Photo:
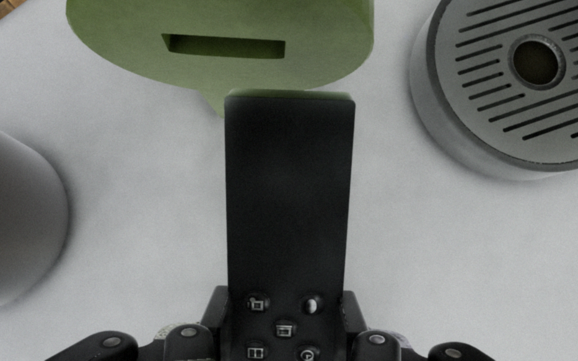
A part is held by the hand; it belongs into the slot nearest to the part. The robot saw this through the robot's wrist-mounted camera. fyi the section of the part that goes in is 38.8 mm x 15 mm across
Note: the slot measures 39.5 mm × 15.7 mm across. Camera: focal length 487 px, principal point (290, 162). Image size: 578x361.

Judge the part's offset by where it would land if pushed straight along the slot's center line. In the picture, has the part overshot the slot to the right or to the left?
It has overshot to the right.

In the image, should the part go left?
Yes

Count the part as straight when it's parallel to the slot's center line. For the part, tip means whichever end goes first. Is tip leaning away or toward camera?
toward

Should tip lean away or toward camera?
away

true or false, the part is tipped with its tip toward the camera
true

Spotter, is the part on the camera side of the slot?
Yes

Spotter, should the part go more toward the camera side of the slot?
No

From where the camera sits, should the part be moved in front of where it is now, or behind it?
behind

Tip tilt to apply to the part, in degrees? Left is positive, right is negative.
-3°
